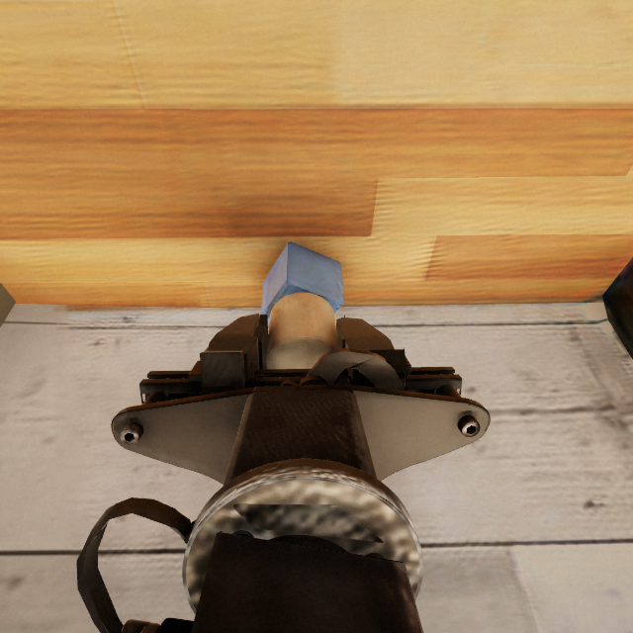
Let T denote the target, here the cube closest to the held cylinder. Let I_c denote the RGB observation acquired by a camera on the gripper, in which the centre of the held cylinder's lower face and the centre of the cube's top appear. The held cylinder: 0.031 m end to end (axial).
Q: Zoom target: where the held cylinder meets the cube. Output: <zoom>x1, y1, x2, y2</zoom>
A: <zoom>230, 240, 410, 420</zoom>
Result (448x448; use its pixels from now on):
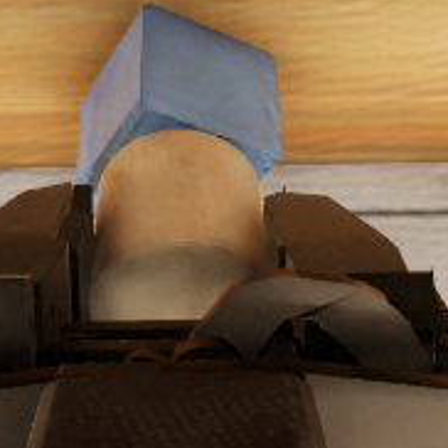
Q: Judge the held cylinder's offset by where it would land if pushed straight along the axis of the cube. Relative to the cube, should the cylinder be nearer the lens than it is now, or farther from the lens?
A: Farther
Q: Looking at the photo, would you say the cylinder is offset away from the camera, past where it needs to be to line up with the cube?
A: No
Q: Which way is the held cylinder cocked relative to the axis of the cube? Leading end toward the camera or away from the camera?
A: Away
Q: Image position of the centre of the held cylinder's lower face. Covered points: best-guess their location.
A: (179, 192)
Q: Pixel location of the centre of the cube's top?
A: (177, 180)
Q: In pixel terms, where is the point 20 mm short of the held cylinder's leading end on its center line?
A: (180, 267)
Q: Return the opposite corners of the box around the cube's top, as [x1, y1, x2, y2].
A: [74, 105, 285, 243]
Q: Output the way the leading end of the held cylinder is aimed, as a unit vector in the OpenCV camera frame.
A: [-0.03, -0.61, 0.79]
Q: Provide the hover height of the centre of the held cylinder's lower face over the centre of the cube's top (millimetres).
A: 7.1
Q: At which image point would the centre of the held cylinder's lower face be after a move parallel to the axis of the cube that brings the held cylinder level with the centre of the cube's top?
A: (179, 162)
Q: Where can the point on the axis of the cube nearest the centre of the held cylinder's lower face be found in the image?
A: (177, 209)
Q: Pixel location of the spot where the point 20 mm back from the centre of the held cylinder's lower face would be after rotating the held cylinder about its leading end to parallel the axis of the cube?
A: (179, 283)
